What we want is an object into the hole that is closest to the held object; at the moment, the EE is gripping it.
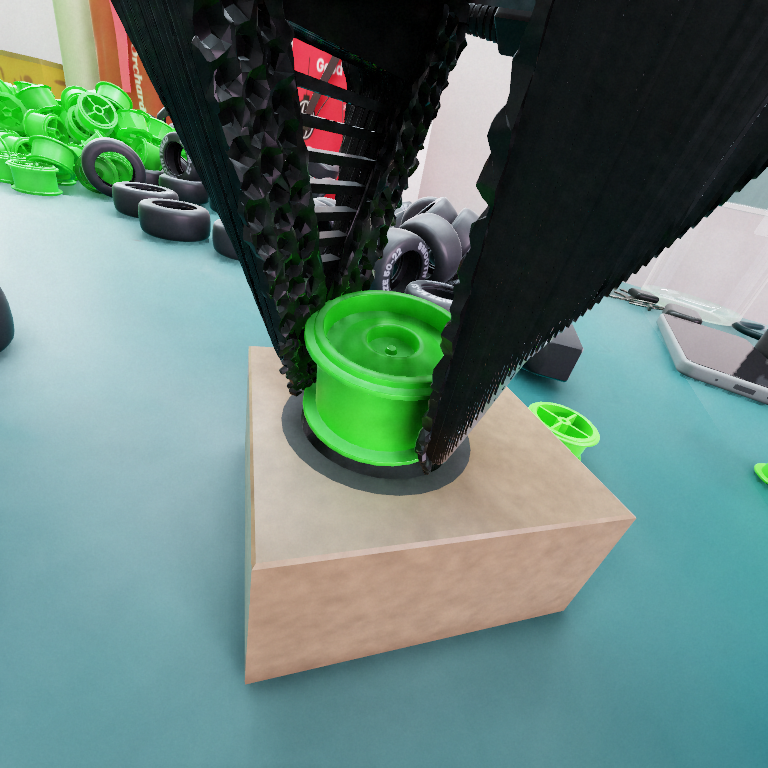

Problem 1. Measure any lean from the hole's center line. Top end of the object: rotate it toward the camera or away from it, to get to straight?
Away

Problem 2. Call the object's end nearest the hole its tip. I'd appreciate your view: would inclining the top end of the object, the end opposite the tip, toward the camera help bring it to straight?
No

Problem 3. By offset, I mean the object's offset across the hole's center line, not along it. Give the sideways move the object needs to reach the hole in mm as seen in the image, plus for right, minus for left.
+0.7 mm

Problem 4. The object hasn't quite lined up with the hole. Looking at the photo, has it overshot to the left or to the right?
It has overshot to the left.

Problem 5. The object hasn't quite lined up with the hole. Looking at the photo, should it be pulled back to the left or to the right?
It should be pulled back to the right.

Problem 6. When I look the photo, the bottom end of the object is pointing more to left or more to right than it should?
right

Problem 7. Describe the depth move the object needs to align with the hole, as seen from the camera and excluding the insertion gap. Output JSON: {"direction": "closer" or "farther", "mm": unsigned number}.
{"direction": "farther", "mm": 0.7}

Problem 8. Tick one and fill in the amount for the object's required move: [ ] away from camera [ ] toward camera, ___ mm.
Away from camera, 0.7 mm
